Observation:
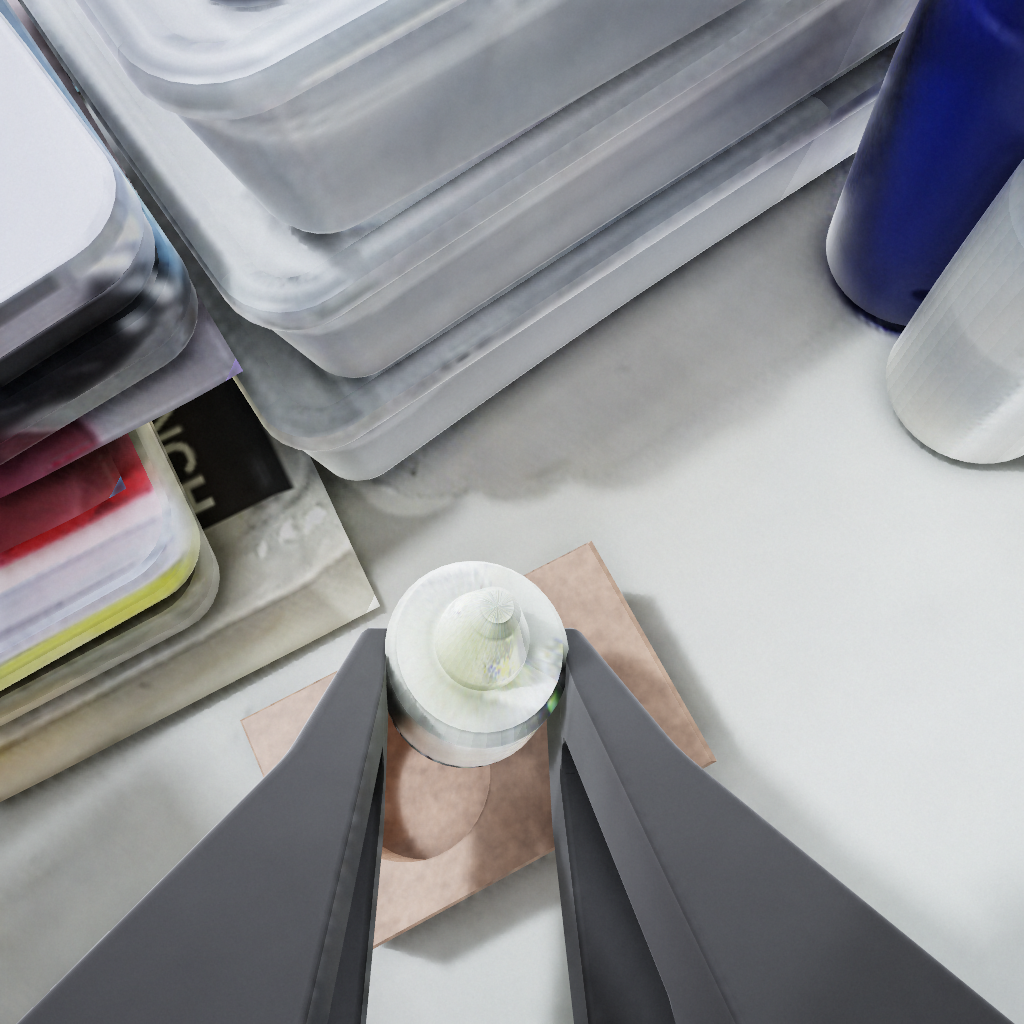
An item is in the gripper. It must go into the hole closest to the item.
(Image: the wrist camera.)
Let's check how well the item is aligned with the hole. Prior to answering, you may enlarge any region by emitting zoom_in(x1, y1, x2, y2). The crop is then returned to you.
zoom_in(280, 450, 780, 950)
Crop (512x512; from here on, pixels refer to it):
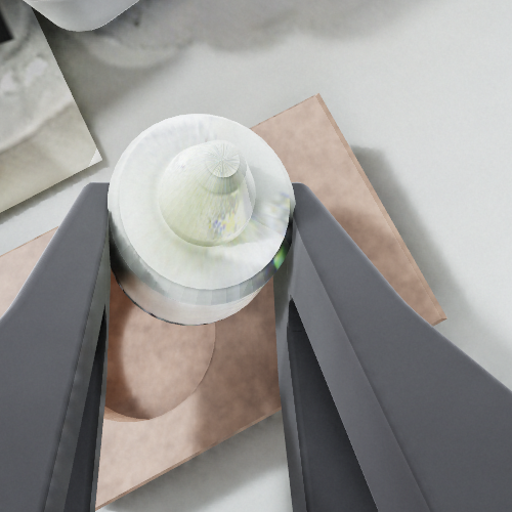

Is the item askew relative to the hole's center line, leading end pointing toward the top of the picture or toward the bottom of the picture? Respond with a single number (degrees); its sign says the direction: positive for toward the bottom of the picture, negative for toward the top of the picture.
4

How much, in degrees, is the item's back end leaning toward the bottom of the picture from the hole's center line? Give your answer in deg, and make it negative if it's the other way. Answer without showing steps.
-4

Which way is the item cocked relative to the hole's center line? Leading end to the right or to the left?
left

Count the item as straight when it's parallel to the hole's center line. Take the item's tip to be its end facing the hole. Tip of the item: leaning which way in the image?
Left

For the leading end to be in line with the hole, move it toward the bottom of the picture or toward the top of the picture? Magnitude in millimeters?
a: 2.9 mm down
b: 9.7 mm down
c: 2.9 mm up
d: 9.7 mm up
b

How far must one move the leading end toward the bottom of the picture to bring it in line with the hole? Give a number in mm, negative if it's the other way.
9.7

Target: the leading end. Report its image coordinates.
[188, 241]

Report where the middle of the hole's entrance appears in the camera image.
[127, 329]

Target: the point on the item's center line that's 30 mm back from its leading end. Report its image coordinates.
[207, 180]

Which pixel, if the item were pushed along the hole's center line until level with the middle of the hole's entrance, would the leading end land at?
[204, 266]
